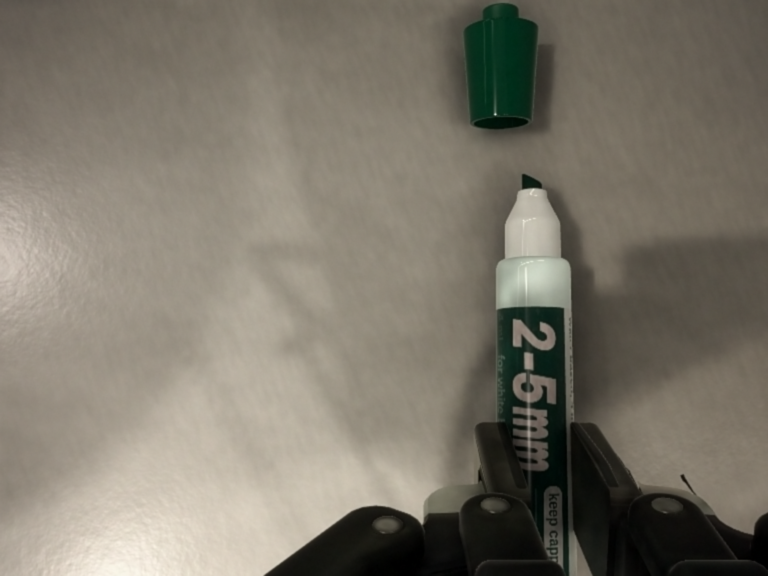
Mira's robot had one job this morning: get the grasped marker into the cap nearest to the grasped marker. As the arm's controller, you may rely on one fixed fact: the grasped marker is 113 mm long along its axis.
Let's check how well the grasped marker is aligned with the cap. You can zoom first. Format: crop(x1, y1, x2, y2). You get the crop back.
crop(370, 20, 650, 300)
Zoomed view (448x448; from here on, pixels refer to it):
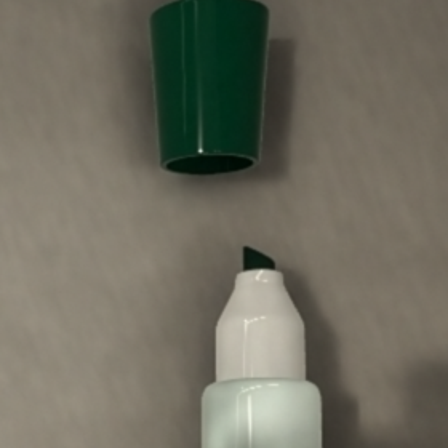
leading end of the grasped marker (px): (252, 245)
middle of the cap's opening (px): (209, 164)
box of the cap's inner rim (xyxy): [166, 154, 253, 174]
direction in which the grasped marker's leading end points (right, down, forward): [0.01, -0.99, 0.13]
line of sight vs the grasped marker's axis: 74°
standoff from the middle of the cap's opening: 13.2 mm
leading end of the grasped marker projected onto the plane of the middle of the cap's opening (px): (252, 158)
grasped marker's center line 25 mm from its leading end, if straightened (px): (253, 410)

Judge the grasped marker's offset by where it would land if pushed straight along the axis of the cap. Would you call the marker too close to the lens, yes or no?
Yes

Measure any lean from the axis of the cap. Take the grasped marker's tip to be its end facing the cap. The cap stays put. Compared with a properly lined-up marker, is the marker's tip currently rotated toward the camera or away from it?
The tip is rotated 8° away from the camera.

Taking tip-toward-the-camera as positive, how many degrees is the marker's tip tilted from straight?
-8 degrees
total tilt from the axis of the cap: 8°
